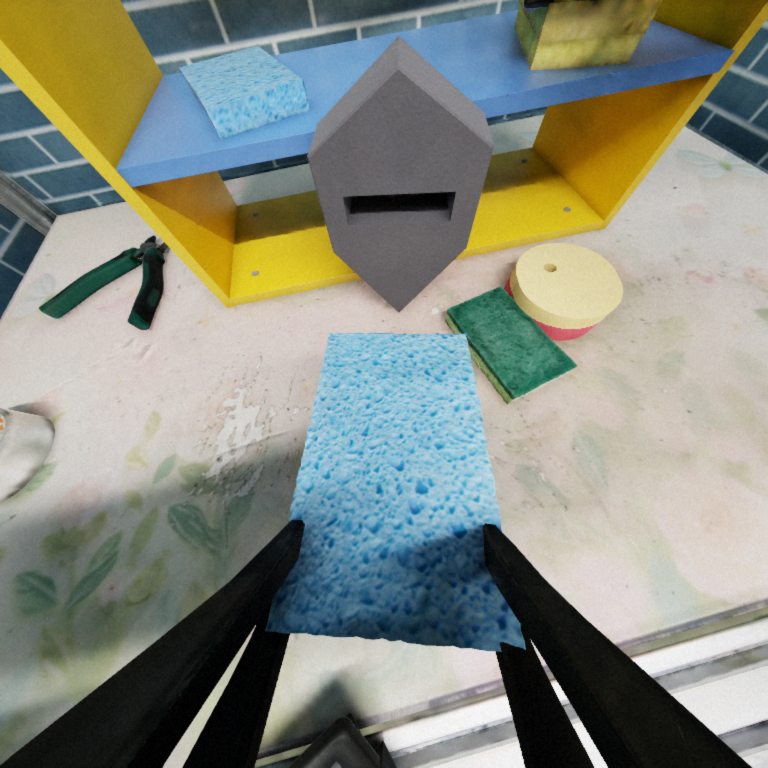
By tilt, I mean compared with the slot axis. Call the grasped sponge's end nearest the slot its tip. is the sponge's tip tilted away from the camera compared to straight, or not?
yes
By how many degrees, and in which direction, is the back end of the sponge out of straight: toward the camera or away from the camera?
8°, toward the camera
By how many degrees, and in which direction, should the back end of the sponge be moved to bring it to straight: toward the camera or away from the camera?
8°, away from the camera
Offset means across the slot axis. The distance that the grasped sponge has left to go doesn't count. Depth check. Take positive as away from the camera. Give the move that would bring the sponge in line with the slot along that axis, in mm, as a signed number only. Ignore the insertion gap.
-3
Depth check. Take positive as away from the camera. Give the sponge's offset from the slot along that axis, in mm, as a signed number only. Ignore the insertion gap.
+3
